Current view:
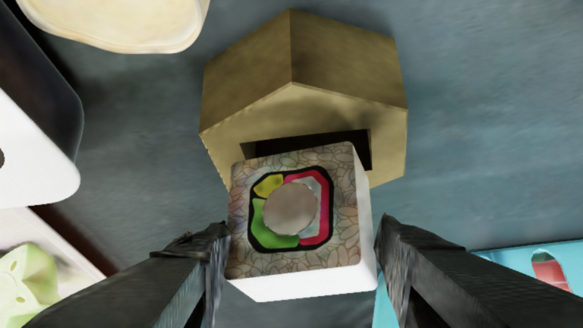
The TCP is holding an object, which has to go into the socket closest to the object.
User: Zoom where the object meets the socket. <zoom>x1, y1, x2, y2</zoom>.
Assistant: <zoom>130, 38, 420, 328</zoom>
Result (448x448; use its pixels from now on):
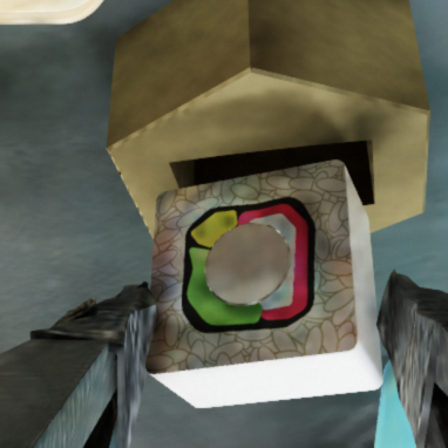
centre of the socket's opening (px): [276, 184]
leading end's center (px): [264, 202]
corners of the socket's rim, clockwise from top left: [168, 161], [372, 138], [375, 205], [193, 223]
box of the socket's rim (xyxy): [168, 138, 375, 223]
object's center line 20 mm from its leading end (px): [265, 296]
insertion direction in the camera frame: [-0.03, -0.84, 0.55]
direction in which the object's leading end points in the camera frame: [0.00, -0.86, 0.52]
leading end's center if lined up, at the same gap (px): [277, 202]
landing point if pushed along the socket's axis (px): [263, 184]

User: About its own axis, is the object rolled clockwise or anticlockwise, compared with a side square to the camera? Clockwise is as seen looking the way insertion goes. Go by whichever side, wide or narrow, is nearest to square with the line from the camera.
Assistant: anticlockwise

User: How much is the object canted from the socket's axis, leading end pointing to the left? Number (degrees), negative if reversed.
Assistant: -1

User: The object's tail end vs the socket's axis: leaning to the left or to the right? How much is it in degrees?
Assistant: 1 degree left

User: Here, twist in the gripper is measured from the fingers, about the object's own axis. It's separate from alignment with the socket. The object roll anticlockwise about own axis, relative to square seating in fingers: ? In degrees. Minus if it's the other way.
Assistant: 21

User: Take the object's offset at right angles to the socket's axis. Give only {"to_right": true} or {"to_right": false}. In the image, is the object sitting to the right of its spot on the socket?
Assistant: {"to_right": false}

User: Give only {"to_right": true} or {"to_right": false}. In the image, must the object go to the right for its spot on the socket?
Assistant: {"to_right": true}

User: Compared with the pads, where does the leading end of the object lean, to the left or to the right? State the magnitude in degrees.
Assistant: 0 degrees

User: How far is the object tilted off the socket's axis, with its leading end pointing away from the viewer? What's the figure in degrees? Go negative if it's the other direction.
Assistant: -2

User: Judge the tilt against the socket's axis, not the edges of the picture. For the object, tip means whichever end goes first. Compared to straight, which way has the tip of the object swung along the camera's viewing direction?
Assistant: Toward the camera

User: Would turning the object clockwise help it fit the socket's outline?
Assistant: Yes.

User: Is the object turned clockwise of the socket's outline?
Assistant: No.
